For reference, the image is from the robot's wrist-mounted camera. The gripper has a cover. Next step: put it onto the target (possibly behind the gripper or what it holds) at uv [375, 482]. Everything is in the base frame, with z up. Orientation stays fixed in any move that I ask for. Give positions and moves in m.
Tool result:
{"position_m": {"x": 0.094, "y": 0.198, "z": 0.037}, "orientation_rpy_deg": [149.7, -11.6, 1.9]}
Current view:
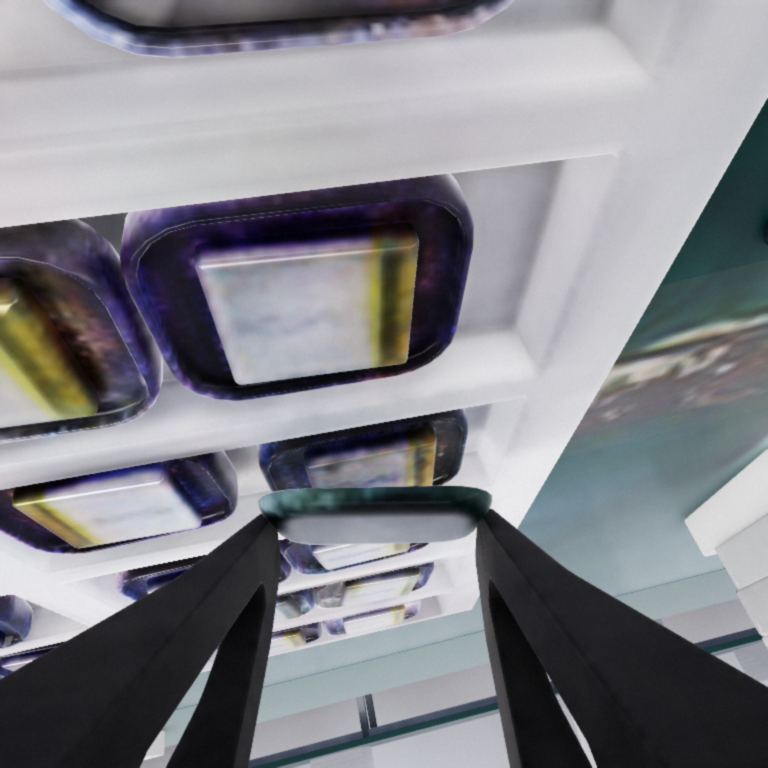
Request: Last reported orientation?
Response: [149.7, -11.6, 1.9]
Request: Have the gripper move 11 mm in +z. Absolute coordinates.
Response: {"x": 0.094, "y": 0.198, "z": 0.048}
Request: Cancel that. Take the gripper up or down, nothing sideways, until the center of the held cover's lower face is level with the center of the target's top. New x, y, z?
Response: {"x": 0.094, "y": 0.198, "z": 0.028}
